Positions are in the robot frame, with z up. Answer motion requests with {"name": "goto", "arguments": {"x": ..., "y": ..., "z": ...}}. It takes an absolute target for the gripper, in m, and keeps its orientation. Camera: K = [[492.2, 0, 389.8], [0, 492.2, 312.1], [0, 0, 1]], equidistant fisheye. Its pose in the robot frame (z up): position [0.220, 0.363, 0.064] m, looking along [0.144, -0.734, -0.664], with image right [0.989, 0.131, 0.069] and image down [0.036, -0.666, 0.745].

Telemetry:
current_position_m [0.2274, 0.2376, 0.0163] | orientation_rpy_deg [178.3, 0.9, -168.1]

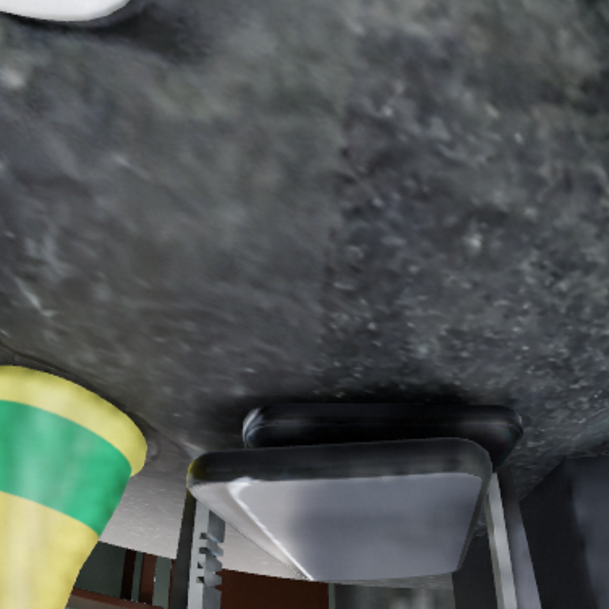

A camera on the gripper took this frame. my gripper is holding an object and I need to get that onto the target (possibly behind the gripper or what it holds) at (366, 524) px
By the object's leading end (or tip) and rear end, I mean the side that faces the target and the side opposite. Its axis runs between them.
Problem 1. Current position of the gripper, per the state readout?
[0.2274, 0.2376, 0.0163]

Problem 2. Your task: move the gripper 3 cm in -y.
{"name": "goto", "arguments": {"x": 0.2274, "y": 0.2076, "z": 0.0163}}
